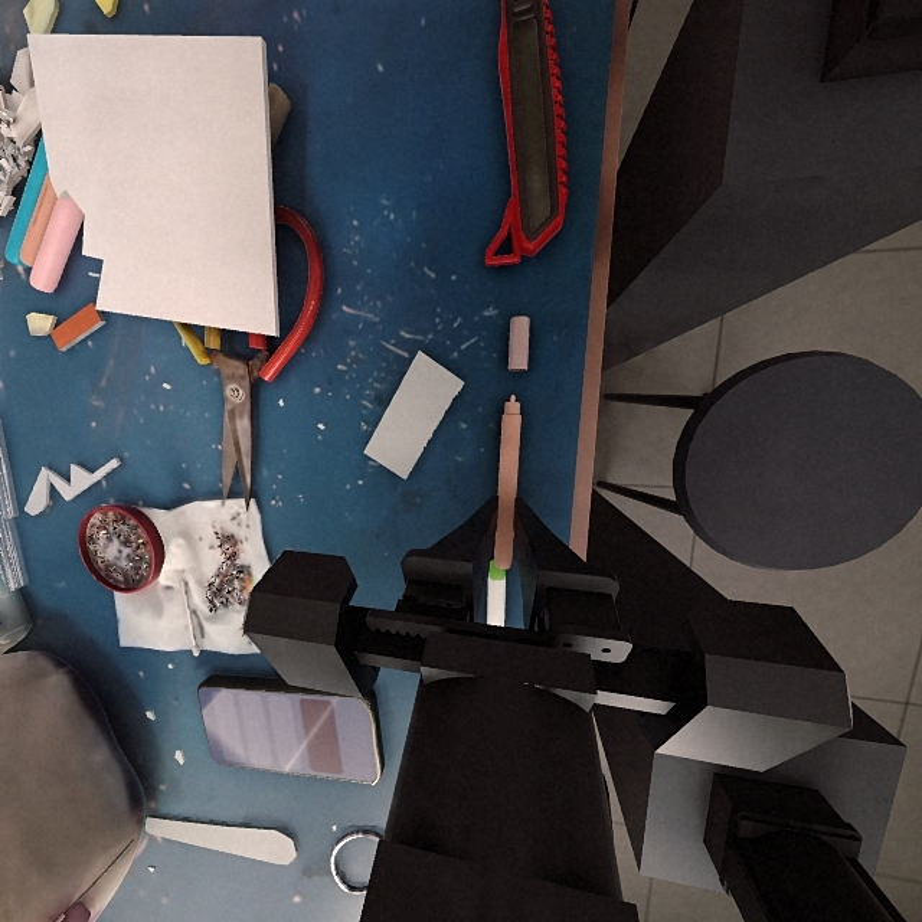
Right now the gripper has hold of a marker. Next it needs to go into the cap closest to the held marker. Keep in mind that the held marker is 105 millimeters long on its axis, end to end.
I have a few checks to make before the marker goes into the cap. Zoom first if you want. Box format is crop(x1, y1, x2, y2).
crop(420, 340, 570, 490)
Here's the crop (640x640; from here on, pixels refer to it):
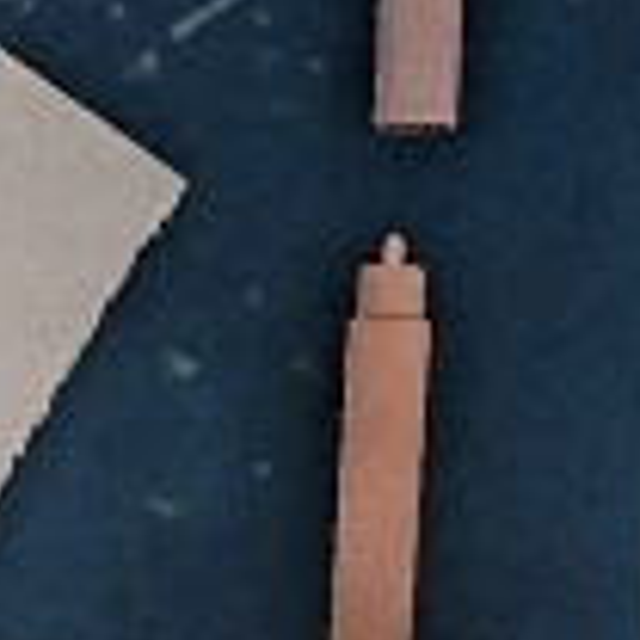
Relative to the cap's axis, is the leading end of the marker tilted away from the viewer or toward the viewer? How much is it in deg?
7 deg away
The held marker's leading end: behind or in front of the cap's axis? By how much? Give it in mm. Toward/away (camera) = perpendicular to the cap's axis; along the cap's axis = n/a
Hard to tell from this view: probably between 14.0 mm in front and 9.0 mm behind. A closer look or another angle would help.
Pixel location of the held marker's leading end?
(394, 235)
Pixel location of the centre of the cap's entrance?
(414, 128)
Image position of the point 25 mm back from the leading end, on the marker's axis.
(383, 413)
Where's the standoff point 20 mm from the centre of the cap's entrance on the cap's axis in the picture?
(408, 274)
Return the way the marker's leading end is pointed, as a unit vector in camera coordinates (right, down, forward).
[0.05, -1.00, -0.04]
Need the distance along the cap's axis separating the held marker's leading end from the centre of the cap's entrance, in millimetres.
14.8
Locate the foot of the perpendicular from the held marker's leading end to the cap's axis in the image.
(410, 236)
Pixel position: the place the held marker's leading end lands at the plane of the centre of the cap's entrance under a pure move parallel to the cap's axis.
(398, 126)
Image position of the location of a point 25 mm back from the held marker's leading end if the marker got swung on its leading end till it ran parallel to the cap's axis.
(387, 413)
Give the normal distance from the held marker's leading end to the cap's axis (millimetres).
3.0
